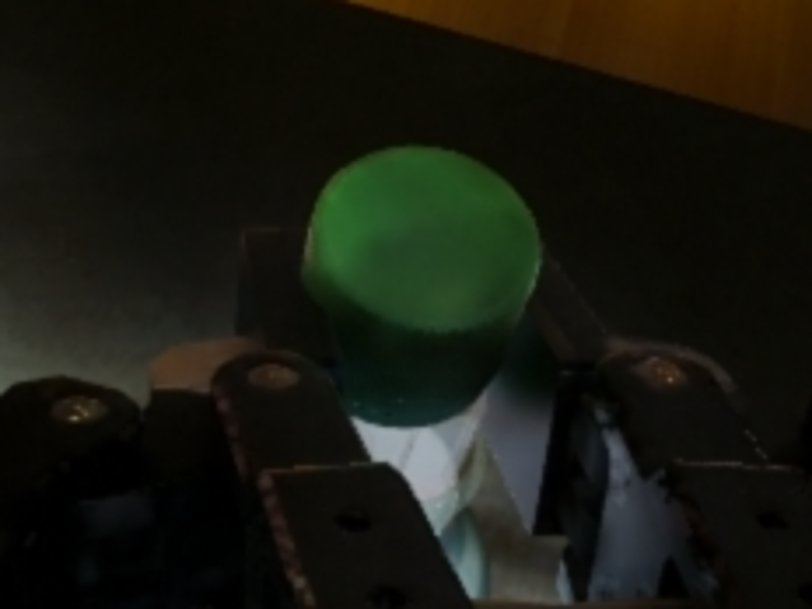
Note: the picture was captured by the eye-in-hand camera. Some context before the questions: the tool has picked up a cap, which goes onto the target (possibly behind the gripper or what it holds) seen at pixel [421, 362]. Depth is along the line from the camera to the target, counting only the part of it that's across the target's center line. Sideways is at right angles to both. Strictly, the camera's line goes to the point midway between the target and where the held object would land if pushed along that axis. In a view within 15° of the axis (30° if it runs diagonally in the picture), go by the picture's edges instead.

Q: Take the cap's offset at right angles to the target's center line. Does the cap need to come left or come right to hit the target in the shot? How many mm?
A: Right, 4 mm
